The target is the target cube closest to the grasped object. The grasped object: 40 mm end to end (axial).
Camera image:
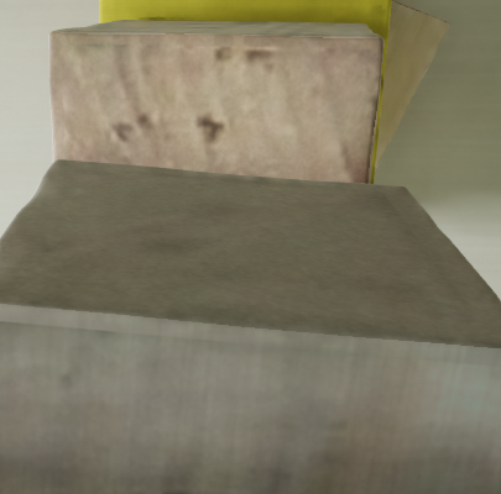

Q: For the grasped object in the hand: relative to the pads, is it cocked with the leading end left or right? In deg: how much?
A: 0°
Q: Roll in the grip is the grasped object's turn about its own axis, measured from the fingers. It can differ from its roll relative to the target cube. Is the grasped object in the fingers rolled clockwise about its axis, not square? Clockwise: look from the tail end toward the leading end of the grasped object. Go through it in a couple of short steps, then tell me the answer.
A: Across its leading end, its midline runs from (50, 314) to (376, 344)
Square in the fingers, that would run from (50, 321) to (377, 337)
So it's rolled about 3° clockwise
Answer: yes
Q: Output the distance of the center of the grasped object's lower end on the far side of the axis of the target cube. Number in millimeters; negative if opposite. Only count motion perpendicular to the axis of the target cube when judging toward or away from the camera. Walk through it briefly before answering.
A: Leading end at (211, 329), target cube at (204, 198)
Gap along the axis ≈ 30.7 mm
Pushed straight on, it lands at (235, 253)
Its miss has a component of 39.5 px farther from the camera
Scale that way ≈ 6.11 px/mm
Offset = 39.5 / 6.11 = 6.5 mm
Answer: 6.5
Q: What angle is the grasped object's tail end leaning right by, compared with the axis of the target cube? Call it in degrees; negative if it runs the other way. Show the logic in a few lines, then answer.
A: Leading end at (211, 329)
30 mm back along its center line: (215, 480)
If it were straight, that would be at (170, 463)
The difference has a component of 48.2 px right
At about 11.55 px/mm, that's 48.2 / 11.55 = 4.2 mm
Its tail end leans asin(4.2 / 30) = 8° that way, so its leading end points left
Answer: 8
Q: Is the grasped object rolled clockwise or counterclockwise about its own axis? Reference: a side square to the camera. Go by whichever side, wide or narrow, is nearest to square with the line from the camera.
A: clockwise
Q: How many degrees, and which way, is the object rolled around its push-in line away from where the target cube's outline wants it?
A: 4° clockwise.
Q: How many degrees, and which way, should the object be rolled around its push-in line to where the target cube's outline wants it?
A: 4° counterclockwise.
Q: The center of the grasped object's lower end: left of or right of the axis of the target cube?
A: right
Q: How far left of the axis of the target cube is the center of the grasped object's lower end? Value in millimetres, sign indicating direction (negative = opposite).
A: -7.7
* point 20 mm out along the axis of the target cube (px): (184, 234)
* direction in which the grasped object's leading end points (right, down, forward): [0.08, -0.35, 0.93]
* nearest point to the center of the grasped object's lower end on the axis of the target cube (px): (171, 259)
